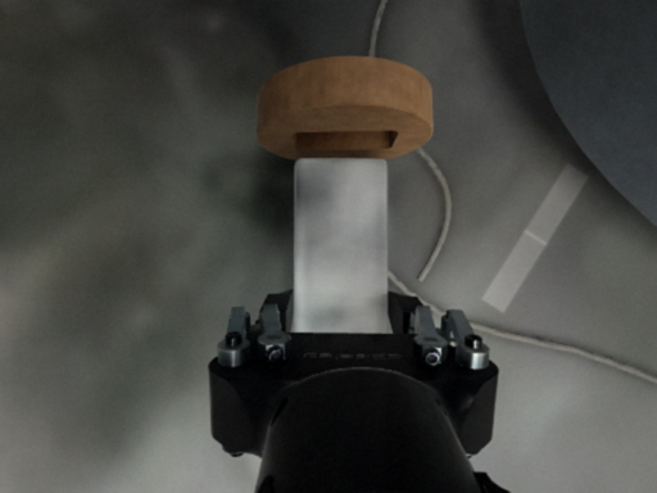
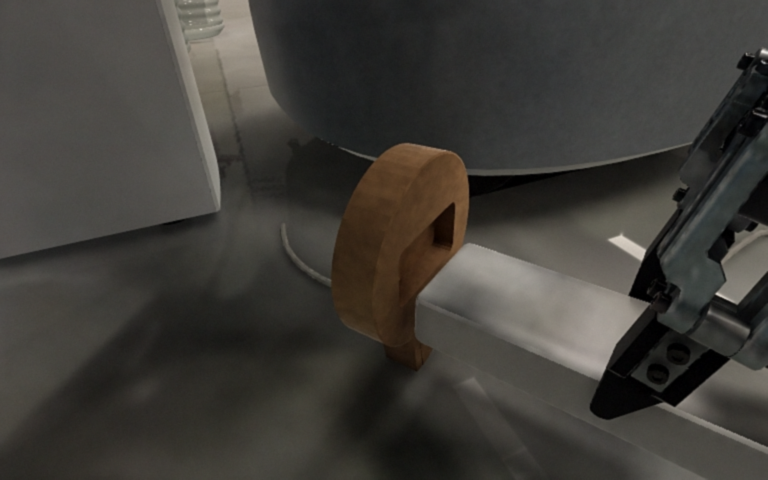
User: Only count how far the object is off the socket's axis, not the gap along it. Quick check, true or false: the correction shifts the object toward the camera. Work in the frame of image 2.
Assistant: True

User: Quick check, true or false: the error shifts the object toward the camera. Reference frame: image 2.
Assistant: False

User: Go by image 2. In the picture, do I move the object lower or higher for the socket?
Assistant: Move it higher in the picture.

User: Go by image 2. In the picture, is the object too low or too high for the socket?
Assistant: It's too low in the picture.

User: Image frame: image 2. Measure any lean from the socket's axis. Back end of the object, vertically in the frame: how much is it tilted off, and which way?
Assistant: 2°, down

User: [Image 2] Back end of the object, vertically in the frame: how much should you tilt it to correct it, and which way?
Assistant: 2°, up
